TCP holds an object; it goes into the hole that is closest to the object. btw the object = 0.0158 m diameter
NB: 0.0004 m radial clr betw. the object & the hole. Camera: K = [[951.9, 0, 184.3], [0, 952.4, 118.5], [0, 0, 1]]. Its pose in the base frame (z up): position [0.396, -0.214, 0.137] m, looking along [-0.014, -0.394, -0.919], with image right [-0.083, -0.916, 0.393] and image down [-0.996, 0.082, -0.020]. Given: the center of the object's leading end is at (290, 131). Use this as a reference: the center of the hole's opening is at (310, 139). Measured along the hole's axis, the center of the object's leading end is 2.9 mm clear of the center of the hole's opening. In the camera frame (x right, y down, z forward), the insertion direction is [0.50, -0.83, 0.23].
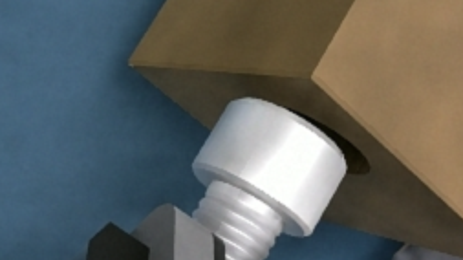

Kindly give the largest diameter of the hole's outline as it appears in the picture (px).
133 px
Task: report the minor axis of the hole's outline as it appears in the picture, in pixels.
37 px
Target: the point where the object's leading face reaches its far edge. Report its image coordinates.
(282, 146)
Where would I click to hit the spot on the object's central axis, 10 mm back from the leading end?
(248, 203)
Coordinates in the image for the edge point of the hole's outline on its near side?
(321, 122)
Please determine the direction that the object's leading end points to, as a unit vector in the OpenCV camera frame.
[0.51, -0.83, 0.23]
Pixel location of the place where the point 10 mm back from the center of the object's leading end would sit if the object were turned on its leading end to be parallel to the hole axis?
(249, 203)
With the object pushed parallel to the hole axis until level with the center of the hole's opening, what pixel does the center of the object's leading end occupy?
(302, 110)
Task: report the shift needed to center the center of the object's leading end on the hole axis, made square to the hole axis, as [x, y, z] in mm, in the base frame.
[-3.9, -4.9, -6.8]
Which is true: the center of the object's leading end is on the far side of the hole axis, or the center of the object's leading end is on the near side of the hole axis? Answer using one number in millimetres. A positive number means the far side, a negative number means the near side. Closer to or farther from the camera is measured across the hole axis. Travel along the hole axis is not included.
-8.9
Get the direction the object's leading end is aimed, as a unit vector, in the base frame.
[0.78, -0.63, 0.01]
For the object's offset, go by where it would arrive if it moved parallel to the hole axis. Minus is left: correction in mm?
2.7 mm
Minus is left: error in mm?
-2.7 mm
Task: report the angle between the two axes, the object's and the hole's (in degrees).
0.6°
